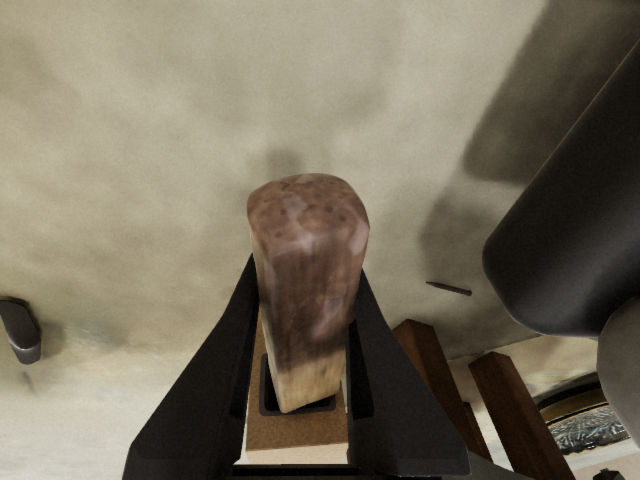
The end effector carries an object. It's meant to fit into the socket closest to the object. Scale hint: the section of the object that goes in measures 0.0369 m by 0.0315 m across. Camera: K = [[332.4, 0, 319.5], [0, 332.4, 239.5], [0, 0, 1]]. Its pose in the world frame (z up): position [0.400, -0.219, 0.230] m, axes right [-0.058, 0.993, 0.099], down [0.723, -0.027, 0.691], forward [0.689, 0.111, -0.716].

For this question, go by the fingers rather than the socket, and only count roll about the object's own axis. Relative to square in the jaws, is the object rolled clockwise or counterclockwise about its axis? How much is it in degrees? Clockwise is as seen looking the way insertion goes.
19 degrees counterclockwise

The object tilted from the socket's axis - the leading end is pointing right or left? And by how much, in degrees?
1 degree right

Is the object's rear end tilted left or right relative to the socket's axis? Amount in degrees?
1 degree left

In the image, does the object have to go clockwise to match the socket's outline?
Yes.

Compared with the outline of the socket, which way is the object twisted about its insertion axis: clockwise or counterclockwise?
It's twisted counterclockwise.

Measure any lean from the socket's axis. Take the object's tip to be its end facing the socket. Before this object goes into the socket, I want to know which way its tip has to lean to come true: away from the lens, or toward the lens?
Toward the lens

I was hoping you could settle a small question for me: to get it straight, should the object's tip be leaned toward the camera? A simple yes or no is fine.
Yes

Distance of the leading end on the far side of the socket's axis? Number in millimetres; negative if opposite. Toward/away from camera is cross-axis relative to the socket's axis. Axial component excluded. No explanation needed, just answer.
0.1

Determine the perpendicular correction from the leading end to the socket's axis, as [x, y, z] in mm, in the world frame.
[0.0, -3.8, -0.3]

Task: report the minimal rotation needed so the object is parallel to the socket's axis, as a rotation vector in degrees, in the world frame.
[0, -3, -1]

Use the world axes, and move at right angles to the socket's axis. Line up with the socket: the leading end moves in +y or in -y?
-y

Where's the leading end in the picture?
[303, 378]

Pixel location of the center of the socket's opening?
[296, 380]

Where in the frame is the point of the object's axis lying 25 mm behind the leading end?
[303, 361]

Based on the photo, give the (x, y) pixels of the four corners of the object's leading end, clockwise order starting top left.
[268, 365], [321, 347], [339, 393], [281, 415]

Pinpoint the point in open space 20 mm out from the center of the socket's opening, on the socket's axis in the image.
[297, 365]

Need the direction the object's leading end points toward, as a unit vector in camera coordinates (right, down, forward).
[-0.04, 0.68, 0.73]

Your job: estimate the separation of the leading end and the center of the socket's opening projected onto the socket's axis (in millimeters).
2.2

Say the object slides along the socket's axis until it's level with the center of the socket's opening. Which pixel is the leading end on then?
[303, 380]
